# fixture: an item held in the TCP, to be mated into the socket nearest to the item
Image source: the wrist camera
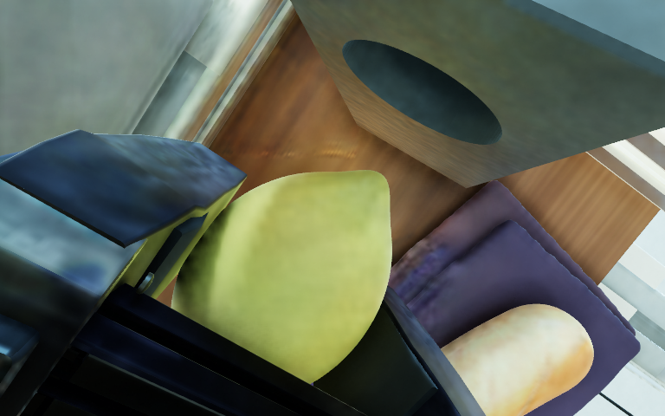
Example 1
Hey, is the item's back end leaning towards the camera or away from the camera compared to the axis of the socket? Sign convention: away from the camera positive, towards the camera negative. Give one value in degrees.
7
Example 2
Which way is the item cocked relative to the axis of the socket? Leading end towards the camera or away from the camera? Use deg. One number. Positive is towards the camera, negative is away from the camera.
7
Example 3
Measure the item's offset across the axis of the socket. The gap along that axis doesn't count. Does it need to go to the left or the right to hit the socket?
left
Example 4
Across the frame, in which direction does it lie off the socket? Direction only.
right
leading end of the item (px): (382, 175)
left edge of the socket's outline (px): (342, 53)
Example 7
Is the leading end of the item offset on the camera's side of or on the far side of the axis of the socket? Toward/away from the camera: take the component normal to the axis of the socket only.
far side
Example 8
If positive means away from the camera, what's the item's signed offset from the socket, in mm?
+2.1 mm
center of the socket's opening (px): (418, 98)
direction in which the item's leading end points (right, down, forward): [0.66, -0.72, -0.23]
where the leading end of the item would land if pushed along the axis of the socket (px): (425, 106)
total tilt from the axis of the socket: 13°
